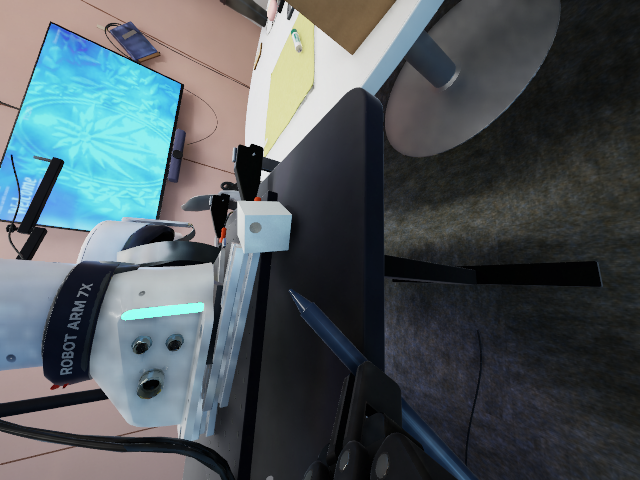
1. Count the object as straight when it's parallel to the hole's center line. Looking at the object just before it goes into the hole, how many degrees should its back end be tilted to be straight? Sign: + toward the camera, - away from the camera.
+37°

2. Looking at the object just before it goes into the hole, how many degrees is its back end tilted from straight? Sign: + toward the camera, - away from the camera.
-37°

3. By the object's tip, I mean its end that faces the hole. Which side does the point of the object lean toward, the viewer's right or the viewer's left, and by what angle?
The viewer's left, 13°

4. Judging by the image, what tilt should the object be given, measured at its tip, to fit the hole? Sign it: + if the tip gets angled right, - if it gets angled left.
13°

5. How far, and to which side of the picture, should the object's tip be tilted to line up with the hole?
13° to the right
